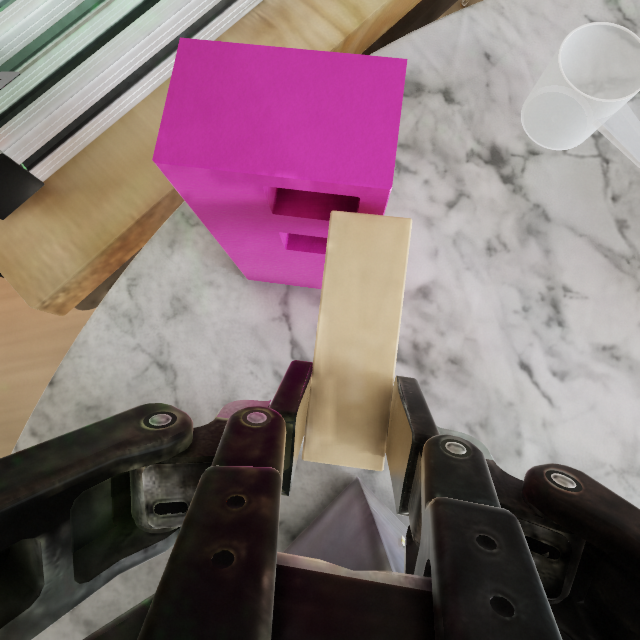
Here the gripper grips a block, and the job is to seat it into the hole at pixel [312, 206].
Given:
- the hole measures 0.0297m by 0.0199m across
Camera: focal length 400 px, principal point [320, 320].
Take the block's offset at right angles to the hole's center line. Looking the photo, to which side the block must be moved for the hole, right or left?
Left

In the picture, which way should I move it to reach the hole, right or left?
left

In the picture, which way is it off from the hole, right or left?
right

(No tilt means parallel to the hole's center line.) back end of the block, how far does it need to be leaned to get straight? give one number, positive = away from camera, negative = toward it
-9°

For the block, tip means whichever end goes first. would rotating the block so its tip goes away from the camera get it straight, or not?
yes

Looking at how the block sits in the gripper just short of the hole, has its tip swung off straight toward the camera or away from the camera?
Its tip has swung 9° toward the camera.

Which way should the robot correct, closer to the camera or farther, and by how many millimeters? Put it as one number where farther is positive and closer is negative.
+3.3 mm

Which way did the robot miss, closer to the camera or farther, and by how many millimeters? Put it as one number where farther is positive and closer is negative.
-3.3 mm

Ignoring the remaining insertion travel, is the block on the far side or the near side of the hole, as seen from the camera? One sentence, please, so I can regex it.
It is on the near side.
